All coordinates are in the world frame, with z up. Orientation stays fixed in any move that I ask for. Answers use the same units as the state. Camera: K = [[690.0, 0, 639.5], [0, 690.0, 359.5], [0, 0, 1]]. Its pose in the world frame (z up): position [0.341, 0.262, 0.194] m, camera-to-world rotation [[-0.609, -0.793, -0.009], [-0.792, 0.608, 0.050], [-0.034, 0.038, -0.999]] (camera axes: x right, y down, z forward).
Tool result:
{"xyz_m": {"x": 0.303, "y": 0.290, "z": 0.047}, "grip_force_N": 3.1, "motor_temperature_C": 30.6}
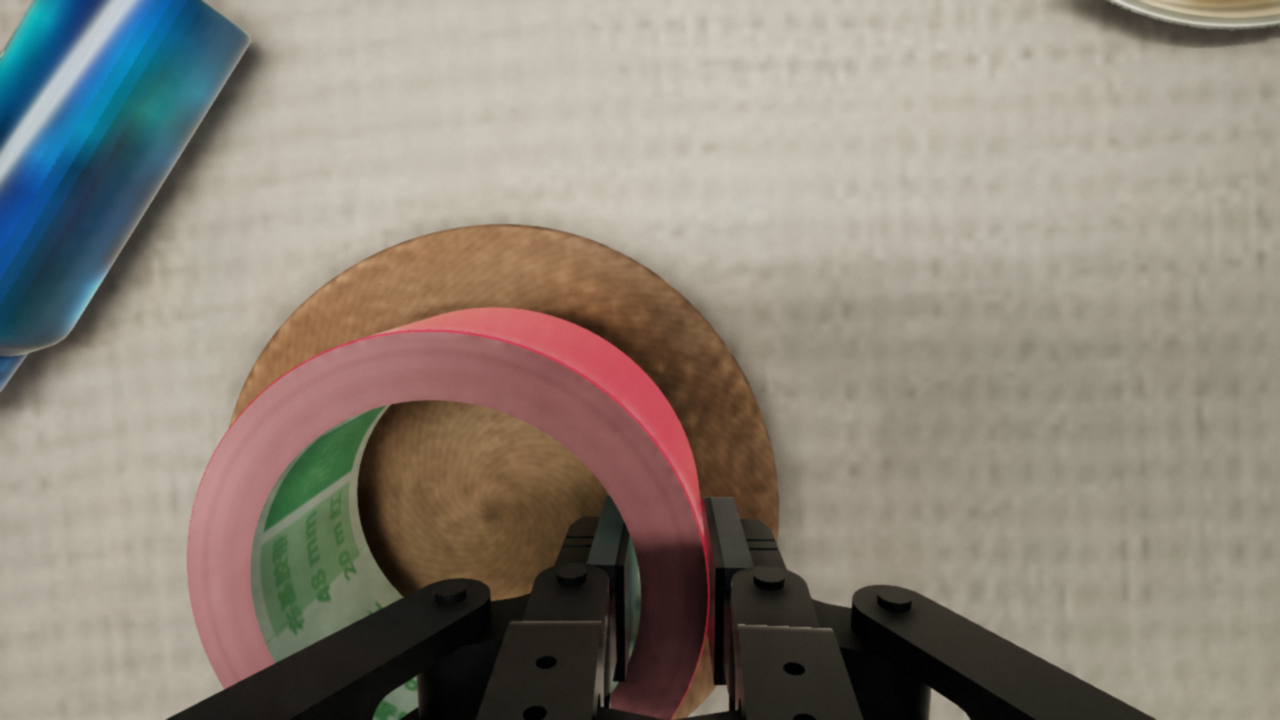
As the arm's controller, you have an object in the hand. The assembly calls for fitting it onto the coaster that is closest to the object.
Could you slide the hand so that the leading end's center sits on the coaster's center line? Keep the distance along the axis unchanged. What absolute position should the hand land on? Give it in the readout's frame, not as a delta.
{"x": 0.302, "y": 0.297, "z": 0.047}
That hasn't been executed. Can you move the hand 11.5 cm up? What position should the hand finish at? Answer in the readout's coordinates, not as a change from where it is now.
{"x": 0.303, "y": 0.290, "z": 0.162}
